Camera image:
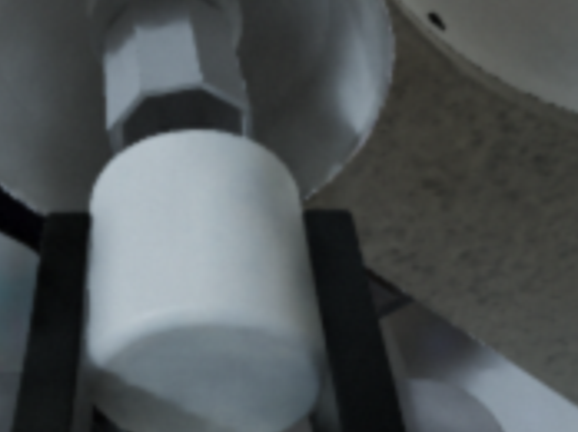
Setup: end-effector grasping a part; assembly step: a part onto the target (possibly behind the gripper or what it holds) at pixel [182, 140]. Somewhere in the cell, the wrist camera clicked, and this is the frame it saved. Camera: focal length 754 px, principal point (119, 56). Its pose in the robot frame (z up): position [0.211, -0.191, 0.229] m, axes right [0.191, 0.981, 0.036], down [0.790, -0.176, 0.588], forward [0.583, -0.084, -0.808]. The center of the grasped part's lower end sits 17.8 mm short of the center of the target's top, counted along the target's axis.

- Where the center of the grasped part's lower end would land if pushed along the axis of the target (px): (182, 129)
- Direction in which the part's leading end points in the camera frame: [0.04, -0.59, 0.80]
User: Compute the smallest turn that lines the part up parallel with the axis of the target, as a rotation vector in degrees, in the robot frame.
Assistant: [-4, 0, 0]
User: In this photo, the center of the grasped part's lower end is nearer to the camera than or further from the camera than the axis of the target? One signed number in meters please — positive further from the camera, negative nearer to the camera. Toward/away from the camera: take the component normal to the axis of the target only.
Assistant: -0.0029
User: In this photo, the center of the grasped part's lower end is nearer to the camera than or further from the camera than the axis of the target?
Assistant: Nearer
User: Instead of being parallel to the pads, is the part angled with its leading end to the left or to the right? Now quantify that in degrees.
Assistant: Left, 1°
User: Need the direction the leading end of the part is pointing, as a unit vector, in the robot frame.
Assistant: [0.01, 0.07, -1.00]
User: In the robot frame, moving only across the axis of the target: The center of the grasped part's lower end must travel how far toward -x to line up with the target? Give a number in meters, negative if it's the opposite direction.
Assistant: -0.0029
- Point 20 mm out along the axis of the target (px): (194, 221)
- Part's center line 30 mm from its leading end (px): (202, 362)
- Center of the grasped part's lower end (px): (193, 199)
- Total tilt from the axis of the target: 4°
